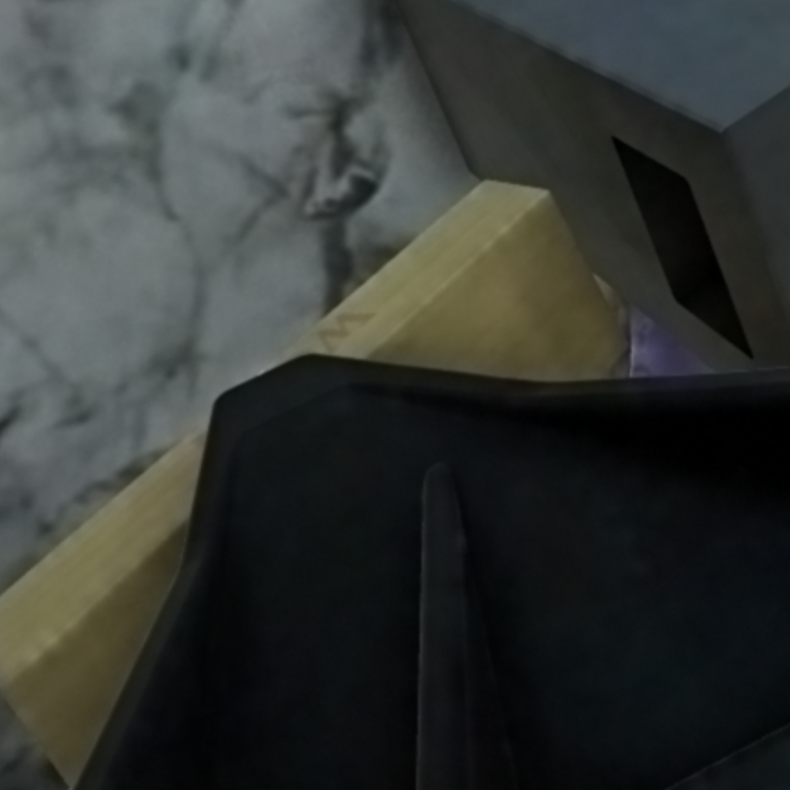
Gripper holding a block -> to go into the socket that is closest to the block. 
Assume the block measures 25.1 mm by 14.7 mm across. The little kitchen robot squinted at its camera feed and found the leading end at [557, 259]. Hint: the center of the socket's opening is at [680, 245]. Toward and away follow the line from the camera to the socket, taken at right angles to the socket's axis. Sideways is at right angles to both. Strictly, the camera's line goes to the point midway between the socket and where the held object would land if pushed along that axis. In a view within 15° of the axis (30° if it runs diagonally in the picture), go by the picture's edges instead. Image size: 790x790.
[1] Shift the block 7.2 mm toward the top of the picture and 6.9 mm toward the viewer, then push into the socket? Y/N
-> No. That move goes the wrong way. Swing the block's rear end 9° toward the top of the picture and 11° away from the viewer, pivoting on its leading end. Turn it 7° clockwise, as seen from its rear end. Move the block 7.2 mm toward the bottom of the picture and 6.9 mm toward the viewer. Then push it straight in.

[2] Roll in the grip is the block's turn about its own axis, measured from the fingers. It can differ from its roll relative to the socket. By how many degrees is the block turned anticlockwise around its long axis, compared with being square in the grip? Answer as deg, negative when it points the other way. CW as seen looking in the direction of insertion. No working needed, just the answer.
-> 8
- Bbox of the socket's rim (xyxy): [610, 134, 755, 361]
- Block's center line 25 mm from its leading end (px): [420, 391]
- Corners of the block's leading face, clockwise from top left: [485, 177], [550, 187], [632, 346], [562, 323]
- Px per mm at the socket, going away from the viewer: 2.5
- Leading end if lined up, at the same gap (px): [598, 301]
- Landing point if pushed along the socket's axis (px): [635, 207]
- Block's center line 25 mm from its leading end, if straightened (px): [395, 367]
